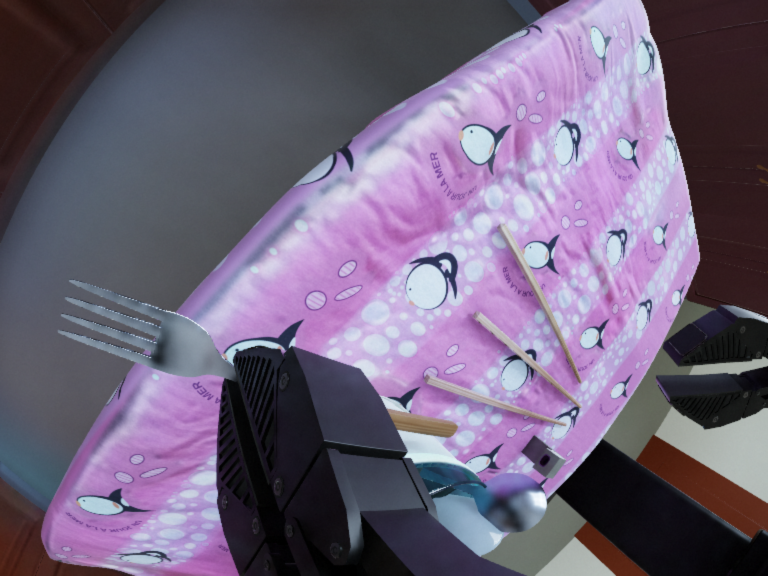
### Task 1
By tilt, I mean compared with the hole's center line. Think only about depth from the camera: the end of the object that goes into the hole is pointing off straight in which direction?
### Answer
Toward the camera

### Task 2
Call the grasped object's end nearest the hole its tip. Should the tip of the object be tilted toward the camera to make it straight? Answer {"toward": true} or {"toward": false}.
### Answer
{"toward": false}

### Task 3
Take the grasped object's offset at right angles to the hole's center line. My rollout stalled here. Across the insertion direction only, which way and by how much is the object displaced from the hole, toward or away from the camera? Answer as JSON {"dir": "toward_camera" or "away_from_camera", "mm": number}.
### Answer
{"dir": "toward_camera", "mm": 2}

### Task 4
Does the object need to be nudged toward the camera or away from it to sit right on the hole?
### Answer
Away from it

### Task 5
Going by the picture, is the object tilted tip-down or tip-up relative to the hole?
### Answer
tip-up

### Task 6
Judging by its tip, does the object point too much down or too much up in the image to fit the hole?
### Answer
up
